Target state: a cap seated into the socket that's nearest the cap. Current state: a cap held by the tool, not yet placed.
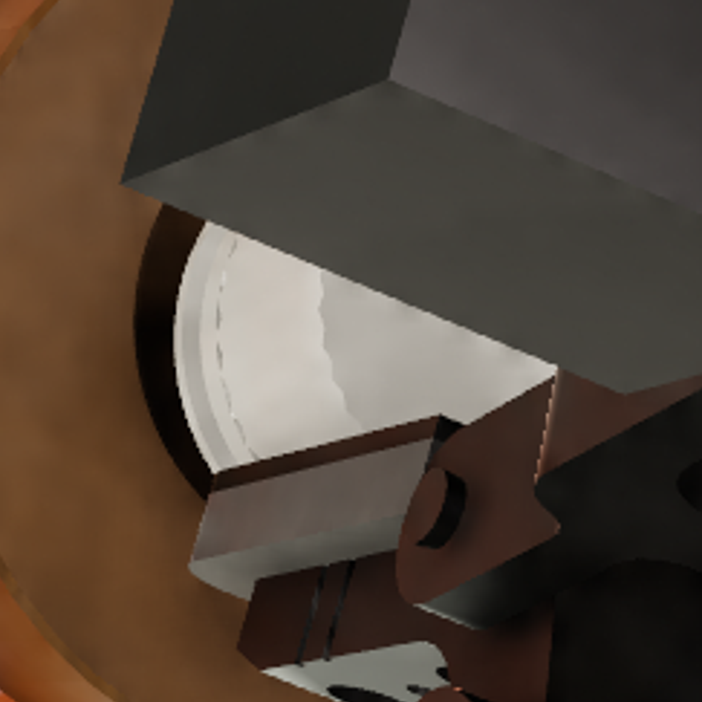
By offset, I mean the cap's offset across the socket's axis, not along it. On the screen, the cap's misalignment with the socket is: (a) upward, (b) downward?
(b) downward

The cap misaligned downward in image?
Yes

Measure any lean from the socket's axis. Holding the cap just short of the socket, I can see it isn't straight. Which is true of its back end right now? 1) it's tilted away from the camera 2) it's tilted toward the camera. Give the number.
1

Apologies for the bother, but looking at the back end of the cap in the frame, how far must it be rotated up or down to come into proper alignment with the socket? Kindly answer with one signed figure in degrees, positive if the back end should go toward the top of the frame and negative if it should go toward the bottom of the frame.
-5.0°

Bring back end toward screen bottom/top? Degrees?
Toward screen bottom, 5.0°

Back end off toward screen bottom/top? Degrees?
Toward screen top, 5.0°
